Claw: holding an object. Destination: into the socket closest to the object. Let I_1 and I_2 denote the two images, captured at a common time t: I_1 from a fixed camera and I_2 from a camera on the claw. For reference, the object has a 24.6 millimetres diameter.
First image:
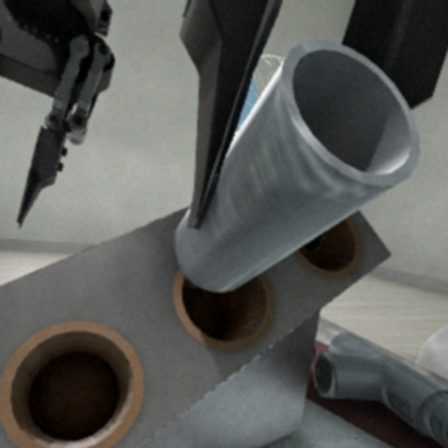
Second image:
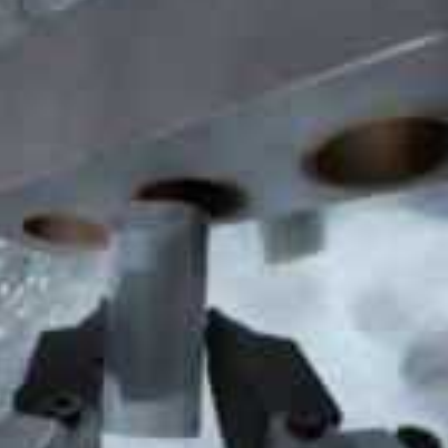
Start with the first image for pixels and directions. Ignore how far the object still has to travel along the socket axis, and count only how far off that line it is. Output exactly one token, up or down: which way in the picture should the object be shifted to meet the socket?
down

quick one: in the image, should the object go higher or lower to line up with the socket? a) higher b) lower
b

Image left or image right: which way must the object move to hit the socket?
Image right

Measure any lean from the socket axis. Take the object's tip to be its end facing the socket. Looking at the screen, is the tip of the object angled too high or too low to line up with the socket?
Too high
